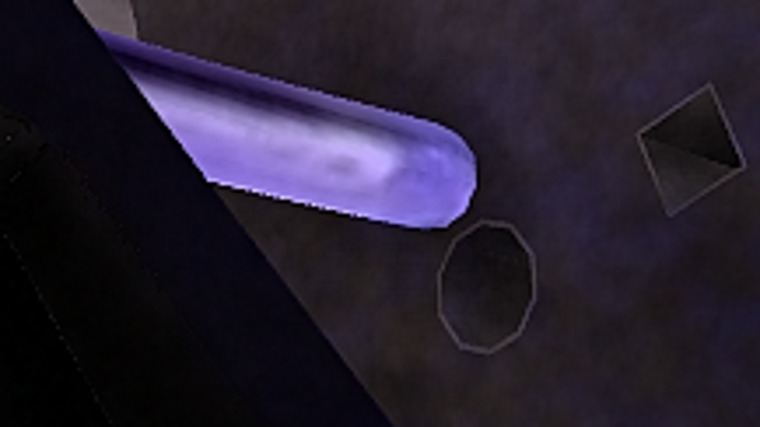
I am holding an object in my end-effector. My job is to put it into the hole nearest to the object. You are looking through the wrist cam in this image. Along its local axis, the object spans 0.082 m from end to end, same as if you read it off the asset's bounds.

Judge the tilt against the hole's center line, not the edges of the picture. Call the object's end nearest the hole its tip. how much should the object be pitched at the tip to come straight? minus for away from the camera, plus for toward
-4°
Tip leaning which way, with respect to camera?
Toward the camera.
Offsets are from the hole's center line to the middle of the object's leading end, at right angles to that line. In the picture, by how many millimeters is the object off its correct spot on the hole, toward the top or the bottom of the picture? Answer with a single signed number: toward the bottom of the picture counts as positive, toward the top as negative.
-5.7 mm
